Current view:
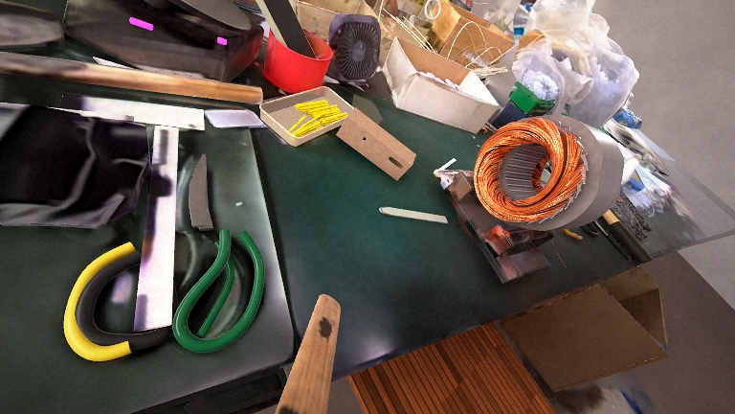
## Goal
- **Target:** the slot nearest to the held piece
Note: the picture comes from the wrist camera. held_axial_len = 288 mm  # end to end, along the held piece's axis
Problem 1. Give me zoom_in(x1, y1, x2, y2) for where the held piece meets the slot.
zoom_in(210, 74, 550, 414)
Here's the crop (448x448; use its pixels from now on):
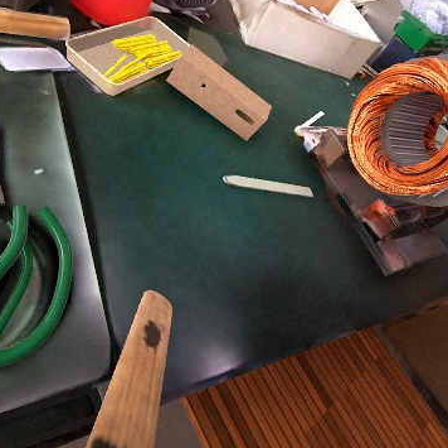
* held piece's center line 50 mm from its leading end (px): (145, 349)
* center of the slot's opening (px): (244, 116)
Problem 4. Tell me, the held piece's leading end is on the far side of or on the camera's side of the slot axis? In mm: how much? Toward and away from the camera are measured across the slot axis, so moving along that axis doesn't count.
camera's side, 1.3 mm
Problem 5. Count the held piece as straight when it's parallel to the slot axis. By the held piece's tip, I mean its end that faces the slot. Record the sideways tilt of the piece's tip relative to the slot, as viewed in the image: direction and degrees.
Left, 7°
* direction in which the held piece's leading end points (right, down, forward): [0.03, -0.28, 0.96]
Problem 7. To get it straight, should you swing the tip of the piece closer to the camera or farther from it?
closer
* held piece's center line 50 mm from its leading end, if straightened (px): (125, 370)
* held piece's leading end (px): (159, 295)
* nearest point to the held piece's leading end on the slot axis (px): (161, 297)
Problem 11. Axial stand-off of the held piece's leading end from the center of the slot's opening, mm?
Hard to tell at this size: probably 220 to 264 mm. A closer look would settle it.
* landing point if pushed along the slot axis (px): (243, 115)
